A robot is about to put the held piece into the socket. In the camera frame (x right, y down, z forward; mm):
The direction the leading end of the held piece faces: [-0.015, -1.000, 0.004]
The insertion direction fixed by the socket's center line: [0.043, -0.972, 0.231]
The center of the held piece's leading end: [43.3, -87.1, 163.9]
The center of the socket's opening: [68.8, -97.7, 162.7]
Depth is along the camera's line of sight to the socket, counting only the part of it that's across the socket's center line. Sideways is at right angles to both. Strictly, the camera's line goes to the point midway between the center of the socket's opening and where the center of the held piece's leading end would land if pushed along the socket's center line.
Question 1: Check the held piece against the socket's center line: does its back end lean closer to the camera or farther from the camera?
Farther
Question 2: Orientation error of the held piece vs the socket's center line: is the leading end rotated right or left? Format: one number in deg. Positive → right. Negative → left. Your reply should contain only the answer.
1
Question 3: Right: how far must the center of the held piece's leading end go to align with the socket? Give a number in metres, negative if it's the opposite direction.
0.0248
